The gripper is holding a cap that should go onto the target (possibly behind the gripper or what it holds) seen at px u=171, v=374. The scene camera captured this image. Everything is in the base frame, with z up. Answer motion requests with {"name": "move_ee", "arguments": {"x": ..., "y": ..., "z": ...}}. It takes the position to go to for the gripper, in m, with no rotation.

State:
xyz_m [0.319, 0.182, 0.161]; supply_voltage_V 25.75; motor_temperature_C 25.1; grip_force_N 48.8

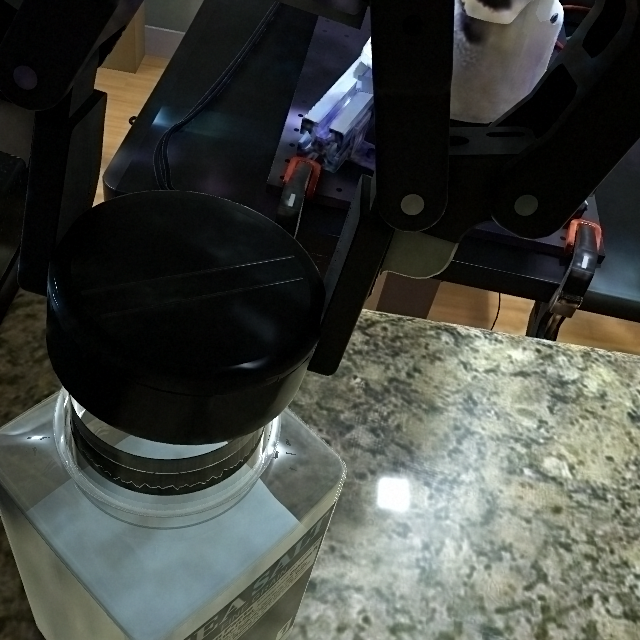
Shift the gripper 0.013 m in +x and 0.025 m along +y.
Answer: {"name": "move_ee", "arguments": {"x": 0.332, "y": 0.207, "z": 0.161}}
